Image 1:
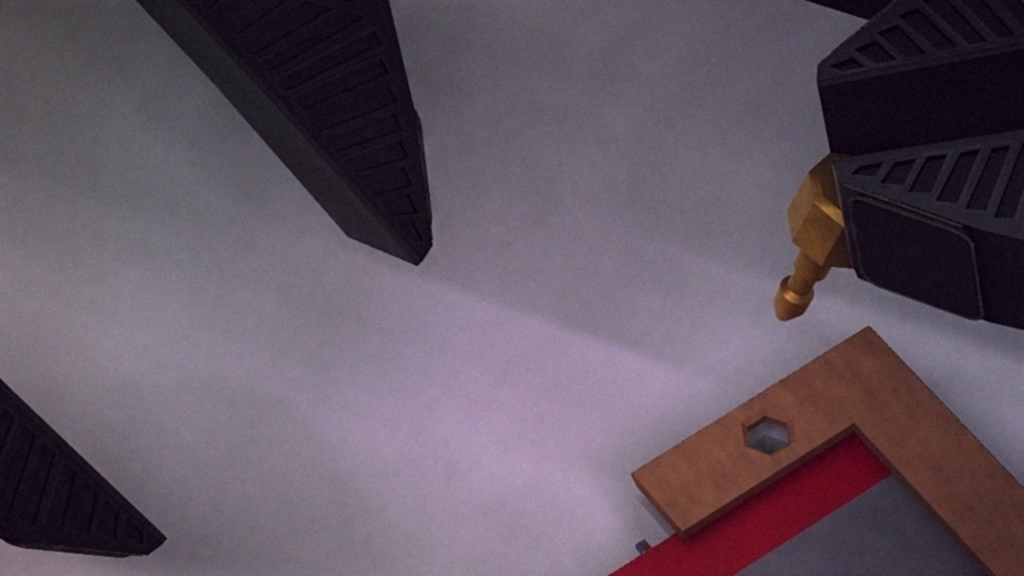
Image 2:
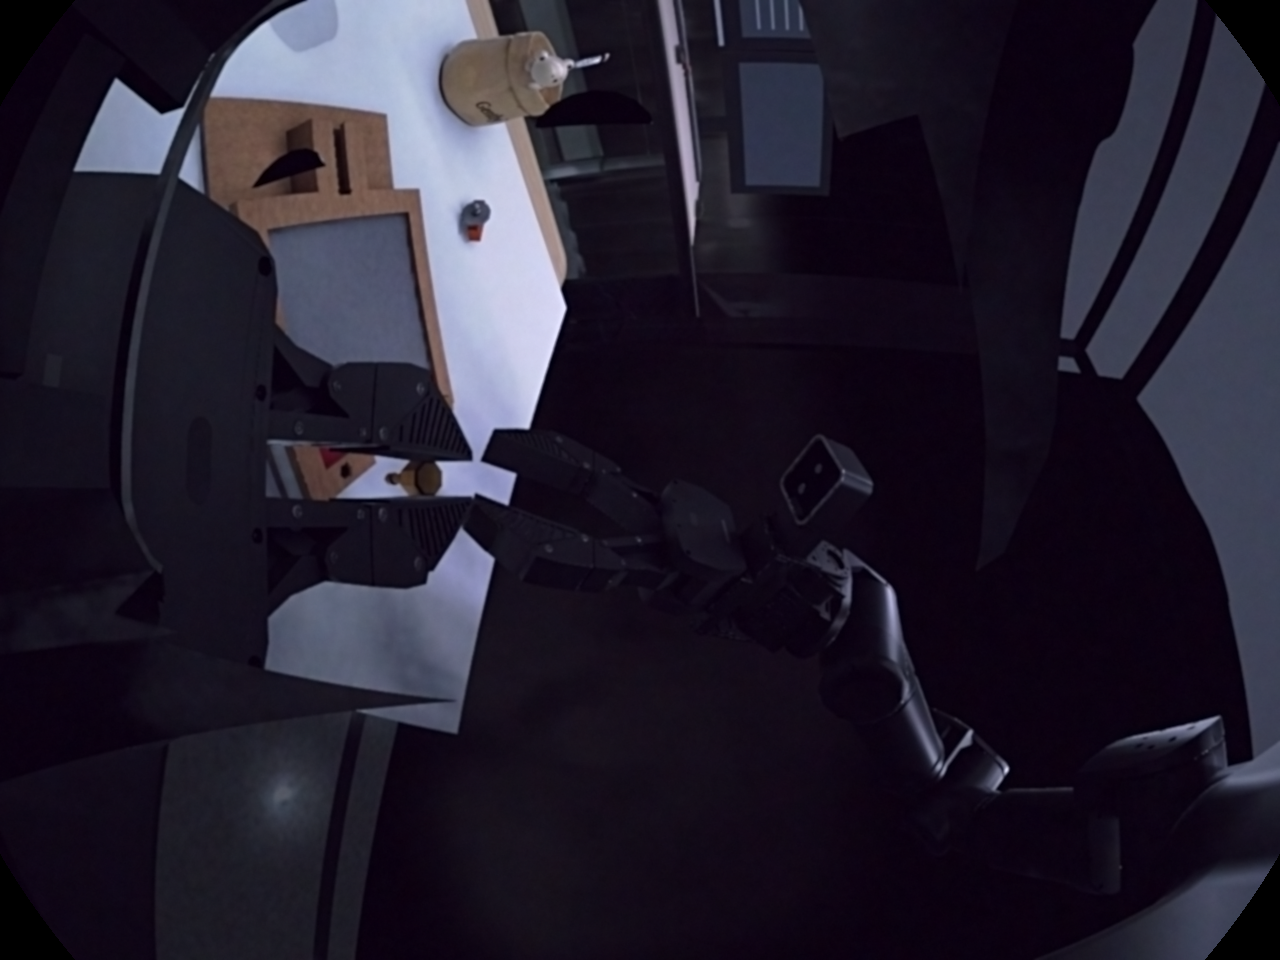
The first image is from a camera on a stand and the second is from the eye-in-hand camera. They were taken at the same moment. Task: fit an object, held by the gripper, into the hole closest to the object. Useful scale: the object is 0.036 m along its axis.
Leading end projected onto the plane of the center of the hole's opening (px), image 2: (342, 477)
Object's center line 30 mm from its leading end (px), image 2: (421, 478)
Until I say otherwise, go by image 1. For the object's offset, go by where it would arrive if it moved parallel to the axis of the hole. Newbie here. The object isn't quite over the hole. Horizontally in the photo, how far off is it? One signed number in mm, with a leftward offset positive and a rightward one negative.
-2.4 mm
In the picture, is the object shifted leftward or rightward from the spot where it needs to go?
It's shifted rightward.
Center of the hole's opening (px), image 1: (768, 431)
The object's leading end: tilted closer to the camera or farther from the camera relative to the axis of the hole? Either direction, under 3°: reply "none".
none
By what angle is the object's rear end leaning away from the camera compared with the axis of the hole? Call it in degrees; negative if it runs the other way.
1
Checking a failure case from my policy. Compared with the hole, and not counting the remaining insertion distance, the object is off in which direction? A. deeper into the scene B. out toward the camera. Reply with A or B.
A
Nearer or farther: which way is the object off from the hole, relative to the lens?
Farther
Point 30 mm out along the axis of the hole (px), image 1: (767, 331)
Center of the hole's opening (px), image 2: (346, 471)
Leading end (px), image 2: (386, 478)
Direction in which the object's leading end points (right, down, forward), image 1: [-0.27, 0.57, 0.77]
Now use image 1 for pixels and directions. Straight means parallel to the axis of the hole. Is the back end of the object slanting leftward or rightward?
It slants rightward.
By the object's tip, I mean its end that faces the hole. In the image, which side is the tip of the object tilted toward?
Left
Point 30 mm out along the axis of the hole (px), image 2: (390, 472)
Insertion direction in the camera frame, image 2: [-0.98, -0.02, 0.19]
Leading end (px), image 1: (781, 316)
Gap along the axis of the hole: 30.0 mm
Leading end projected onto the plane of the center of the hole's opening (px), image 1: (781, 415)
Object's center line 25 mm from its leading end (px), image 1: (833, 229)
